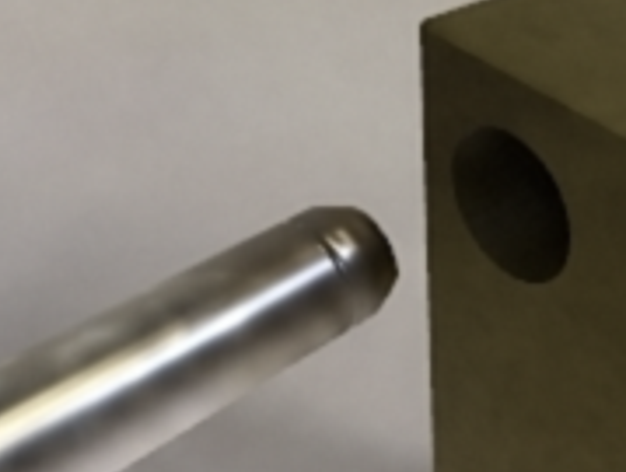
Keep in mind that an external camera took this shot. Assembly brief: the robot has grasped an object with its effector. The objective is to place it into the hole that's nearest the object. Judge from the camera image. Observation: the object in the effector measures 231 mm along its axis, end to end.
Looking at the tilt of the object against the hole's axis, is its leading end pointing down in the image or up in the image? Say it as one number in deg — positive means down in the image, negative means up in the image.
1
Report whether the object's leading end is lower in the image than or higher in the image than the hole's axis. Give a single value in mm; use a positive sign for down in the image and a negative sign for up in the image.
-2.7
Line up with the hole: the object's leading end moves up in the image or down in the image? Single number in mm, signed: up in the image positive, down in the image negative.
-2.7
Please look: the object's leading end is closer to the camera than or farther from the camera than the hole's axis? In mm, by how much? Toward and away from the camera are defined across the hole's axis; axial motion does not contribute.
6.0 mm farther
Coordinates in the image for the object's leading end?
(378, 243)
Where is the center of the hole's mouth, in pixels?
(508, 207)
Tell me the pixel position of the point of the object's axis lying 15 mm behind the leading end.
(226, 318)
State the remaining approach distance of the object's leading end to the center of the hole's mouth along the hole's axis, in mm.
10.4 mm
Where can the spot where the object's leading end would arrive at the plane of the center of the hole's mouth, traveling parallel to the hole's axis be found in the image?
(462, 199)
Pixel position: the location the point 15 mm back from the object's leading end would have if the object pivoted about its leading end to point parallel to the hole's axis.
(229, 321)
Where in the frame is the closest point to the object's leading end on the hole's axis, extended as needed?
(423, 255)
